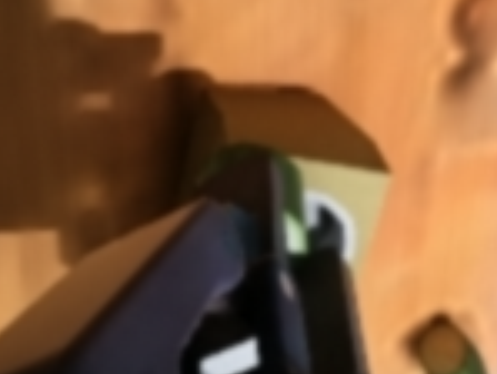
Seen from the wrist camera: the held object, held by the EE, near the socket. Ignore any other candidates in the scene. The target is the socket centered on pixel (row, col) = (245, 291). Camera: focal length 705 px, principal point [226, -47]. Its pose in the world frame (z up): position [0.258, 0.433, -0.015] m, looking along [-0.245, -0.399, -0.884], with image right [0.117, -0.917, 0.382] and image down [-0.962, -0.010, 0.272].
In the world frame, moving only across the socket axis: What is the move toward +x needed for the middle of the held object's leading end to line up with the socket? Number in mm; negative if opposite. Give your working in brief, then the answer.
Move to the right ≈ 8.1 mm, along [0.33, -0.90, 0.29]
Move away from the viewer ≈ 24.6 mm, along [-0.94, -0.31, 0.10]
x: 8.1 × 0.33 + 24.6 × -0.94 = -20.5 mm
Answer: -20.5

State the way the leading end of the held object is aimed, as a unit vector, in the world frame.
[0.09, -0.43, -0.90]

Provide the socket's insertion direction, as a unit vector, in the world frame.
[0.00, -0.30, -0.95]

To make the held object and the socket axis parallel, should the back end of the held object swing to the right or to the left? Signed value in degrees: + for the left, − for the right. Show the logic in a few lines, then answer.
Leading end at [249, 188]
10 mm back along its center line: [248, 211]
If it were straight, that would be at [253, 209]
The difference has a component of 5.7 px to the left
At about 3.71 px/mm, that's 5.7 / 3.71 = 1.5 mm
Its back end leans asin(1.5 / 10) = 9° that way, so its leading end points to the right
Answer: -9

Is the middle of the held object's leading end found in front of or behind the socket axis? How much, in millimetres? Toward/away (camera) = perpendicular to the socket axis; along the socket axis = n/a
in front, 24.6 mm

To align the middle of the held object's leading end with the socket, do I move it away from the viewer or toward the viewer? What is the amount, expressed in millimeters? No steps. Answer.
away, 24.6 mm

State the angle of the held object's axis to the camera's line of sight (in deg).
37°

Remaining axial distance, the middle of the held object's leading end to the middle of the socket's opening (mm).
3.7 mm

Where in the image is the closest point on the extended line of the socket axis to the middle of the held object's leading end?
[293, 253]

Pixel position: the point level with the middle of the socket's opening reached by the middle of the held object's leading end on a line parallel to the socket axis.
[247, 180]
